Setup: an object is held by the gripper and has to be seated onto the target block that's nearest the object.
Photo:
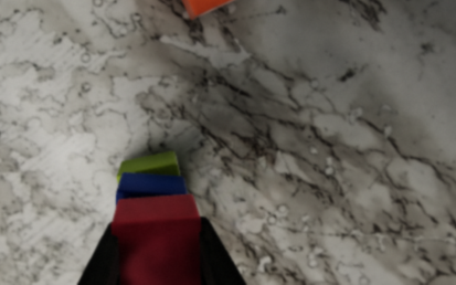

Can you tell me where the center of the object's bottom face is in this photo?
(158, 232)
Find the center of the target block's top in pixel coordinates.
(150, 227)
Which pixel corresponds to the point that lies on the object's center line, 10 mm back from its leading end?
(158, 252)
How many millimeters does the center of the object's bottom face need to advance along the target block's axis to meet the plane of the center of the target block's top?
2.8 mm
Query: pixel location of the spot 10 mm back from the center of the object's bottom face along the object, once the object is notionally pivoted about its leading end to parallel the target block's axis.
(158, 254)
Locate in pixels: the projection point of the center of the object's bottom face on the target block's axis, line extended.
(150, 232)
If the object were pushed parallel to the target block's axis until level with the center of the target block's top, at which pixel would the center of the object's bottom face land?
(158, 227)
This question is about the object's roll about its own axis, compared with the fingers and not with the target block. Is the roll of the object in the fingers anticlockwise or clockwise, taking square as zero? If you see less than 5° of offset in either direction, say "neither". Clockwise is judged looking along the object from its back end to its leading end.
neither
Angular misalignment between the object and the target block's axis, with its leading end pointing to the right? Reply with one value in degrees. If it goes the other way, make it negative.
-1
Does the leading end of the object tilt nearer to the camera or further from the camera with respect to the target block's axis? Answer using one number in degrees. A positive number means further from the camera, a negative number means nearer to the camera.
4
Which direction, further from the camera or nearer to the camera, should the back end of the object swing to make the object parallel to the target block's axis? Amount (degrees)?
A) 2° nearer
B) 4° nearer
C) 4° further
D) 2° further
C
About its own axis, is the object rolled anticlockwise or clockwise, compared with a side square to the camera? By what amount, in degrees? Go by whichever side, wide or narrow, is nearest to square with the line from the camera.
4° anticlockwise
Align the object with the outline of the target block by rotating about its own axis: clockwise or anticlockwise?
clockwise
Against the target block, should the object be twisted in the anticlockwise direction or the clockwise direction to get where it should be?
clockwise
